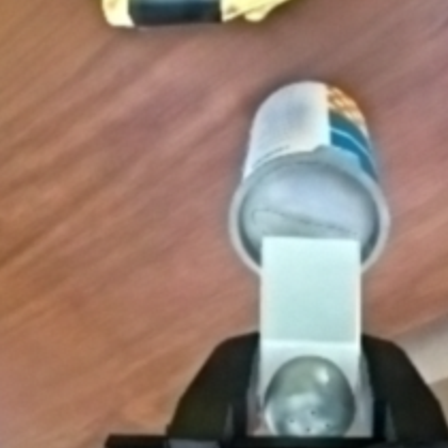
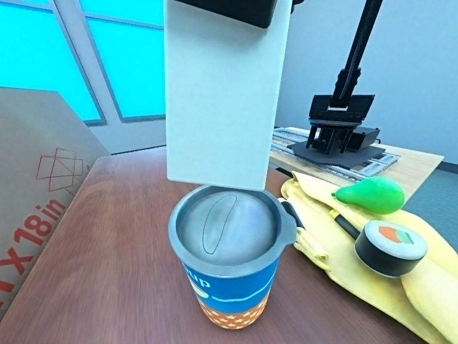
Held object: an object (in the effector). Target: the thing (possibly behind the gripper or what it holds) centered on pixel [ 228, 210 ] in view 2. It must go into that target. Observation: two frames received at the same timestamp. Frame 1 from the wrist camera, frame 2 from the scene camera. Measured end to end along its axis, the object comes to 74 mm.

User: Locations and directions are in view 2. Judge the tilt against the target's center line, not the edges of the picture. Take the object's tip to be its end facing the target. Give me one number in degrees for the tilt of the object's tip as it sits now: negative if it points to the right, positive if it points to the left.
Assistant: +7°
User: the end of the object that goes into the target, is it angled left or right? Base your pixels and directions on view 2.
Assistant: left
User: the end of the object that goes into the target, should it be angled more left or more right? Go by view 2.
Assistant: right
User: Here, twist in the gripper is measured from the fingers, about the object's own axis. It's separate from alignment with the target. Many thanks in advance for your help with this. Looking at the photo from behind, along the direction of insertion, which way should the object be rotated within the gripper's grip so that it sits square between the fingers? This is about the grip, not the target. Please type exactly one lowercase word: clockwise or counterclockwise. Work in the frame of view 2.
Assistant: counterclockwise
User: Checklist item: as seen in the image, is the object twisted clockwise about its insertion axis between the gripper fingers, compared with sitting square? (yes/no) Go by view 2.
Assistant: Yes
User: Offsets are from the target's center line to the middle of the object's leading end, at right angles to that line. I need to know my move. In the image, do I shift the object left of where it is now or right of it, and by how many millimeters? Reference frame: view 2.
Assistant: Right of it, 3.0 mm
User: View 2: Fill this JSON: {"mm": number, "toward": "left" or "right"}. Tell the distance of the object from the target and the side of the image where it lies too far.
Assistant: {"mm": 3.0, "toward": "left"}
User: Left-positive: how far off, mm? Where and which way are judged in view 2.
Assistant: 3.0 mm
